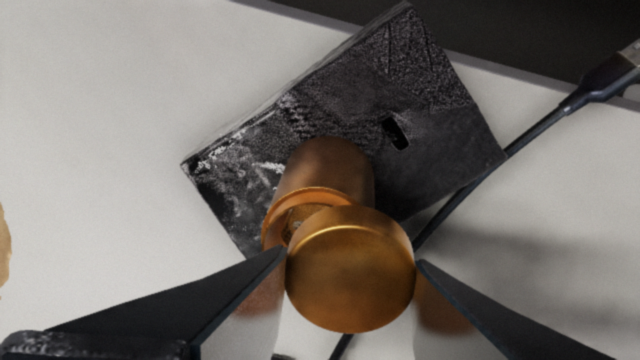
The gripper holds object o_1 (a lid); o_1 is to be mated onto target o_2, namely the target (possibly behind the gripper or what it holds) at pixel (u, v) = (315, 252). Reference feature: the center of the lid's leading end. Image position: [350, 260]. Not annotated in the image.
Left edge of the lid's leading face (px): [287, 253]
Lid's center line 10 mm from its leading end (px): [349, 281]
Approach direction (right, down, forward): [0.08, -0.35, 0.93]
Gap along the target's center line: 7.1 mm
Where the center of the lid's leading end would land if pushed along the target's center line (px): [350, 247]
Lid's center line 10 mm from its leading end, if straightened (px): [348, 279]
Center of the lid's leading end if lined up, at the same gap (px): [313, 264]
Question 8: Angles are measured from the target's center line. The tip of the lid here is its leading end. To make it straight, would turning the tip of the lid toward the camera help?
No
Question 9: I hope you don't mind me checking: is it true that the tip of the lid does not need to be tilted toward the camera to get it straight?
Yes
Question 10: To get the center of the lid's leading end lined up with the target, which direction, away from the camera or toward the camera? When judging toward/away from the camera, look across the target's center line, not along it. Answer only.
Away
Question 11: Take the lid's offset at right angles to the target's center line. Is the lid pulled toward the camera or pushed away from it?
pulled
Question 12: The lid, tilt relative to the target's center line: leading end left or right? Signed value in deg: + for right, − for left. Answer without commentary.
-2
